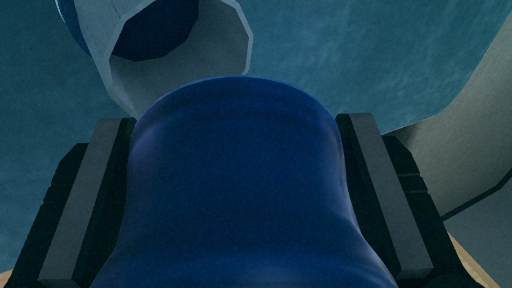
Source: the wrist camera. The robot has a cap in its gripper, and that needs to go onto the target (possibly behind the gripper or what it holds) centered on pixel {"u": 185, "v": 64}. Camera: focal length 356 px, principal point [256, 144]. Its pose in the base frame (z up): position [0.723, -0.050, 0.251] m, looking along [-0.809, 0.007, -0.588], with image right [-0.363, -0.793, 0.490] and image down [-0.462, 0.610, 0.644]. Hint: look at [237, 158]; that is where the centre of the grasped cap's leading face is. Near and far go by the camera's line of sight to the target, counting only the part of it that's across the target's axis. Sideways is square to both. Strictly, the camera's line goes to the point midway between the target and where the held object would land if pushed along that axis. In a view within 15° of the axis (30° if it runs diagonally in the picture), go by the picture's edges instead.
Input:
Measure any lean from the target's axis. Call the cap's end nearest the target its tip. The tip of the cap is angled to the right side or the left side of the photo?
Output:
It is angled to the right side.
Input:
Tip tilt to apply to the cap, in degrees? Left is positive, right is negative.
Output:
+24°
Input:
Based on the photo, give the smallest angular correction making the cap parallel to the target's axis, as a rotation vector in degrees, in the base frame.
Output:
[23, -11, 0]
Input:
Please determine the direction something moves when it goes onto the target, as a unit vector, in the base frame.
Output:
[0.00, 0.00, -1.00]
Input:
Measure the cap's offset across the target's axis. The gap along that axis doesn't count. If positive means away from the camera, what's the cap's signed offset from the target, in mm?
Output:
+7.4 mm
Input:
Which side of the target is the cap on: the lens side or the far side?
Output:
the far side
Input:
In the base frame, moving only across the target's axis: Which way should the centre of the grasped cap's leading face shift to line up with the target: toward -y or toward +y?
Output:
-y
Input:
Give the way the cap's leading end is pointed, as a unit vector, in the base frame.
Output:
[-0.18, -0.39, -0.90]
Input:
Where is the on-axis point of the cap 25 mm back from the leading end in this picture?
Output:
[241, 264]
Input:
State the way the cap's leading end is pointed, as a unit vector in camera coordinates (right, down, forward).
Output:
[-0.06, -0.74, 0.67]
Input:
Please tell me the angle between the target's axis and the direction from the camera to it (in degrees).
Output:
37°
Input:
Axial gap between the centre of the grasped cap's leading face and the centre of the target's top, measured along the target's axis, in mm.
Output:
28.9 mm
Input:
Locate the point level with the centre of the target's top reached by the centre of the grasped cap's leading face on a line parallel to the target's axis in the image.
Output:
[189, 88]
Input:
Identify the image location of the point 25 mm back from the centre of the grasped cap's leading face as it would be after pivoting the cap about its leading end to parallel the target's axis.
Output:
[298, 247]
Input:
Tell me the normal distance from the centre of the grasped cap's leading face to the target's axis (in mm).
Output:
7.9 mm
